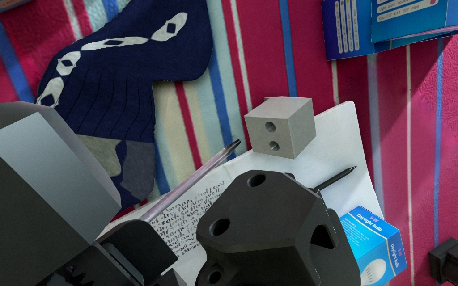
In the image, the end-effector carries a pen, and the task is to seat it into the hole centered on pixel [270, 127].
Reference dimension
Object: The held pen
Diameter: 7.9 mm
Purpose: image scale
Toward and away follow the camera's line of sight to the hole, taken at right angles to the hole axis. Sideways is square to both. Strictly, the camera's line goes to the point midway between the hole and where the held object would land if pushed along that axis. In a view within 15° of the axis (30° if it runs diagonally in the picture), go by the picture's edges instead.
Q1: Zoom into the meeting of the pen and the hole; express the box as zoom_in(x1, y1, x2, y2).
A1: zoom_in(190, 100, 290, 200)
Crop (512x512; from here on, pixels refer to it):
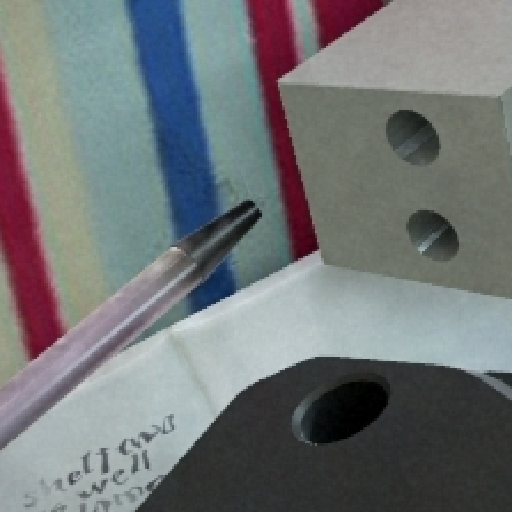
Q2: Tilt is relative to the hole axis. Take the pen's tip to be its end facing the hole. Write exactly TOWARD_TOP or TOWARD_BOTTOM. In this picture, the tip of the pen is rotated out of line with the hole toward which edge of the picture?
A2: TOWARD_TOP
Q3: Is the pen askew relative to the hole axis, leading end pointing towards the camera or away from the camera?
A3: Towards
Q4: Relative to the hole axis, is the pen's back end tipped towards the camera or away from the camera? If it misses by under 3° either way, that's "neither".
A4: Away
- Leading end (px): (257, 205)
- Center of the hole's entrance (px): (412, 138)
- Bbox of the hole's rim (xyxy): [386, 109, 439, 166]
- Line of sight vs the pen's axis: 62°
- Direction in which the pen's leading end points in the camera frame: [0.70, -0.57, 0.42]
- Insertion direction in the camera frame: [0.64, -0.48, 0.59]
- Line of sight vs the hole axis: 44°
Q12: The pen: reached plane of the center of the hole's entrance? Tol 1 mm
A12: No
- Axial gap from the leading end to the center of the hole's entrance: 37 mm
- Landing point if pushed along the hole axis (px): (379, 111)
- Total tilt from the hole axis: 11°
